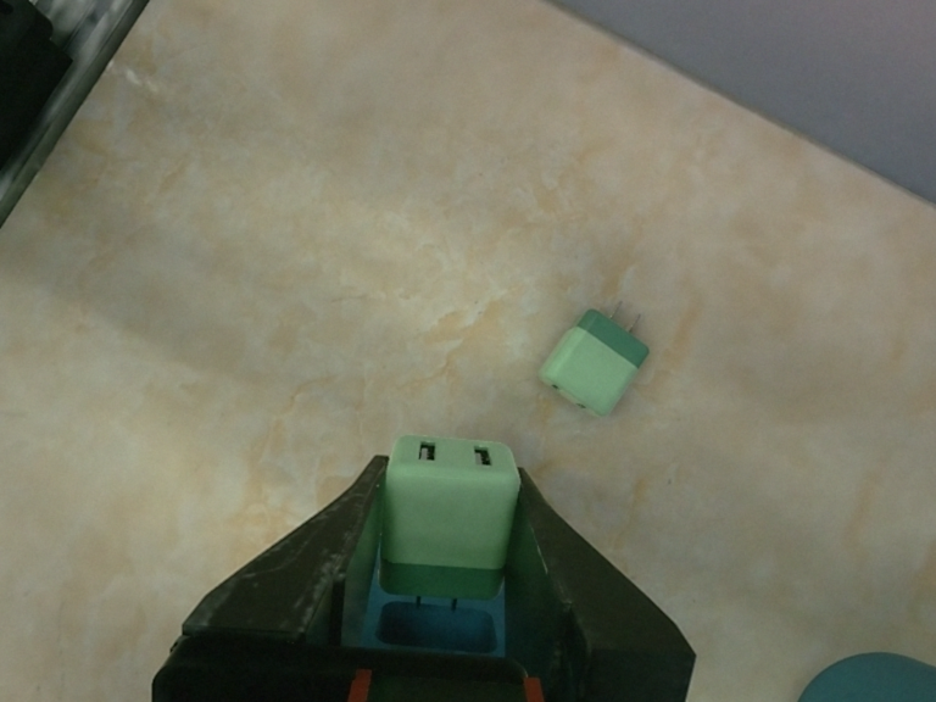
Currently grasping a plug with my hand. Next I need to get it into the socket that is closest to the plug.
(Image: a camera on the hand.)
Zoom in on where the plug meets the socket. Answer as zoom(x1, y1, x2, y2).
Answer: zoom(320, 322, 700, 702)
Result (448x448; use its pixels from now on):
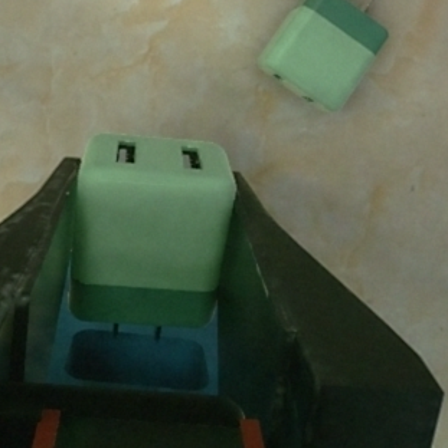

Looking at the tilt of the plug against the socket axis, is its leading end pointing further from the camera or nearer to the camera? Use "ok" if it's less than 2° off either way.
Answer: further

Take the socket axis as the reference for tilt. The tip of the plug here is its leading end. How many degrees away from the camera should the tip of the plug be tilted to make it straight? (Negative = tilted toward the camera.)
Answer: -19°

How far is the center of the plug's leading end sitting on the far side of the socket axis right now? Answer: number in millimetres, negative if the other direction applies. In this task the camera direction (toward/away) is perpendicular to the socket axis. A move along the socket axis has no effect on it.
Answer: -1.8

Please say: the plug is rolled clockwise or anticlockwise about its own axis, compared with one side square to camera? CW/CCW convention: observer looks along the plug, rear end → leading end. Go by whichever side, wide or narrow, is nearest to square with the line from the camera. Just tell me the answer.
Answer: anticlockwise

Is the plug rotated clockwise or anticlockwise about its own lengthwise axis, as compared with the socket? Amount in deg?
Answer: 2° anticlockwise

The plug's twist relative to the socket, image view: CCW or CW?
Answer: CCW

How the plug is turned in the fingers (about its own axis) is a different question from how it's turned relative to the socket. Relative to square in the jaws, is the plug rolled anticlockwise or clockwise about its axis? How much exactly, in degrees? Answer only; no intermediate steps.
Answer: 1° anticlockwise

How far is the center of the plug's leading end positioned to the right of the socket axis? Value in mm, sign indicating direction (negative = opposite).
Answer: -1.5

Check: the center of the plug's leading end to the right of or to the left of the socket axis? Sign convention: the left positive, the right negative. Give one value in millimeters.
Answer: 1.5

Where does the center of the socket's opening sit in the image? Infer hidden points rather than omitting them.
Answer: (138, 357)

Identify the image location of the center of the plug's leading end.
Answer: (135, 336)

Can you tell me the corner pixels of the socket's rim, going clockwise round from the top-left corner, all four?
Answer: (75, 327), (201, 340), (212, 392), (61, 377)

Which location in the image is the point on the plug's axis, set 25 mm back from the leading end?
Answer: (144, 267)

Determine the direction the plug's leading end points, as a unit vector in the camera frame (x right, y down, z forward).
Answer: [-0.12, 0.96, 0.24]

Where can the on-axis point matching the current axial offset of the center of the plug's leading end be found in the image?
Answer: (140, 334)

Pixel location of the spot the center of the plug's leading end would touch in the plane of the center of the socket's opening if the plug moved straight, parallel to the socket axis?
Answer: (132, 359)

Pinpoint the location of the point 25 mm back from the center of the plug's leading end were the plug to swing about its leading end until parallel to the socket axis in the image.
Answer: (145, 253)
